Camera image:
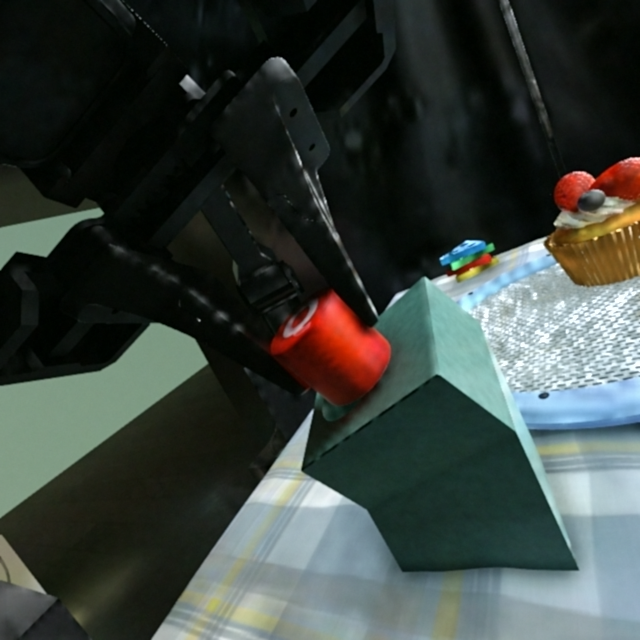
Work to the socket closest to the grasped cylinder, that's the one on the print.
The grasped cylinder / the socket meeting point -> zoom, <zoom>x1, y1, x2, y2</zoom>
<zoom>250, 260, 450, 460</zoom>
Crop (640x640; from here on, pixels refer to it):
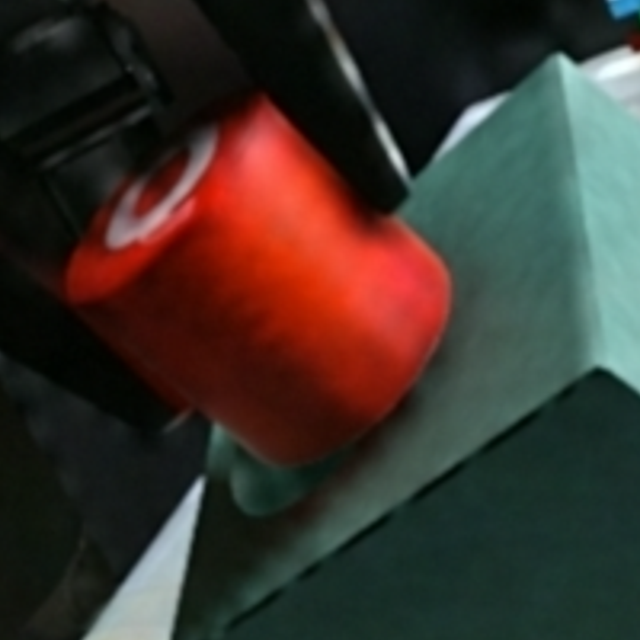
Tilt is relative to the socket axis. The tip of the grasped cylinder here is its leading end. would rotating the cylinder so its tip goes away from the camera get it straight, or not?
no
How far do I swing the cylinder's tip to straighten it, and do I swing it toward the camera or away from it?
4°, toward the camera
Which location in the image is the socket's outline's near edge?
[368, 426]
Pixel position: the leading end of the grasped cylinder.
[347, 357]
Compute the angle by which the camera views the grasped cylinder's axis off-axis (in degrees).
63 deg
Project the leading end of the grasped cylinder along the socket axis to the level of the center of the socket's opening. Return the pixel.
[362, 368]
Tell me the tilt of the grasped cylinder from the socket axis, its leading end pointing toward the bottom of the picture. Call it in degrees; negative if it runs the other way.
6
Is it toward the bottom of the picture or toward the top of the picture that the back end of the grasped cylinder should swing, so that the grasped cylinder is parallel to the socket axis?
Down
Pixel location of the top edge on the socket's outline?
[396, 272]
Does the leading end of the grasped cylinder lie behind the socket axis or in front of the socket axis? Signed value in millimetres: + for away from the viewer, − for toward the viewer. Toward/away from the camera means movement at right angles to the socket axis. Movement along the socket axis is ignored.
-7.0
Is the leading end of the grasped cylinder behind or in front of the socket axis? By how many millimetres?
In front, 7.0 mm
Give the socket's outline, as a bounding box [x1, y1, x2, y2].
[232, 271, 414, 514]
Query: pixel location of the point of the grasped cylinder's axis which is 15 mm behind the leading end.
[253, 272]
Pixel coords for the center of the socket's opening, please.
[318, 388]
